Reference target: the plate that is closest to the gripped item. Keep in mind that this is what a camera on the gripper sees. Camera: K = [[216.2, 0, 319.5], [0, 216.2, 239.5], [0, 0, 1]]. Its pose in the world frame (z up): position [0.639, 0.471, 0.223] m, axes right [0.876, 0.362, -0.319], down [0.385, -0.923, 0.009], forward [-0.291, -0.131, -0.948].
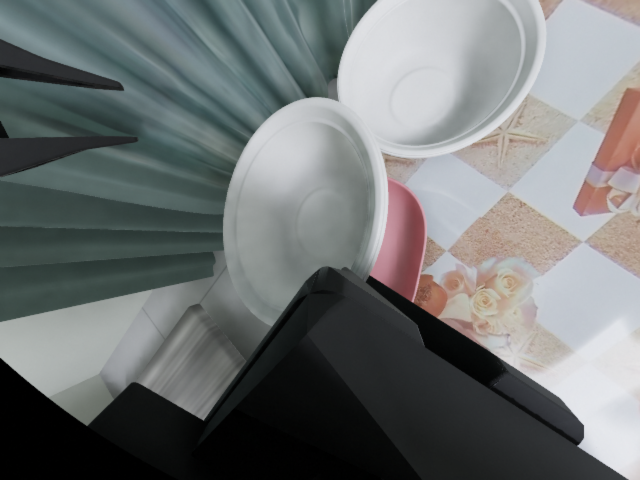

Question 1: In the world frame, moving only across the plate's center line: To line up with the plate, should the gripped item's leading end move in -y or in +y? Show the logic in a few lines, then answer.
Move down in the image ≈ 23.5 mm, along [0.40, -0.92, 0.00]
Move away from the camera ≈ -1.5 mm, along [-0.92, -0.40, 0.00]
y: 23.5 × -0.92 + -1.5 × -0.4 = -21.0 mm
=> -y

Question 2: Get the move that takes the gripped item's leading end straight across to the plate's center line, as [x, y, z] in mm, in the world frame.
[10.7, -20.9, 0.0]

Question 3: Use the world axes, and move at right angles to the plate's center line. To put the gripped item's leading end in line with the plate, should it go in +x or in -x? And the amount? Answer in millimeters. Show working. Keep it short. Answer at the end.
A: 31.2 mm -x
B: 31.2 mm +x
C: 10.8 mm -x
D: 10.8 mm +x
Move down in the image ≈ 23.5 mm, along [0.40, -0.92, 0.00]
Move away from the camera ≈ -1.5 mm, along [-0.92, -0.40, 0.00]
x: 23.5 × 0.4 + -1.5 × -0.92 = 10.8 mm
=> D

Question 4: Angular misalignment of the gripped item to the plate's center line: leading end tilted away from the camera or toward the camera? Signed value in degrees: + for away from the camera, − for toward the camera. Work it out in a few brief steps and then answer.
Leading end at (322, 223)
30 mm back along its center line: (293, 217)
If it were straight, that would be at (307, 220)
The difference has a component of 15.2 px away from the camera
At about 1.42 px/mm, that's 15.2 / 1.42 = 10.7 mm
Its tail end leans asin(10.7 / 30) = 21° that way, so its leading end points toward the camera
=> -21

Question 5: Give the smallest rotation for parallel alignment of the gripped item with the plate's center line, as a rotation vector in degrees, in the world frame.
[-4, 21, 0]

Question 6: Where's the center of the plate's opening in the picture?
(334, 251)

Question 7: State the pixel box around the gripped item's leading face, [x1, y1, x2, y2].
[287, 172, 368, 274]

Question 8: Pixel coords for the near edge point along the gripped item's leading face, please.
(368, 218)

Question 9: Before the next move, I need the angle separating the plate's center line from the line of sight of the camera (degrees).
15°

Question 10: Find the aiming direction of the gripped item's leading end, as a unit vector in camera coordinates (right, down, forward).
[0.64, 0.07, 0.77]

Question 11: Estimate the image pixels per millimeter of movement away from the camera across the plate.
1.1

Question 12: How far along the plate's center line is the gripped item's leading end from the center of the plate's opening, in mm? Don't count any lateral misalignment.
Can't tell exactly from this far: probably 12 to 32 mm. A closer look would settle it.

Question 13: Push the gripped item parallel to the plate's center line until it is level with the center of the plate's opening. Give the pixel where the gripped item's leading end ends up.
(332, 225)
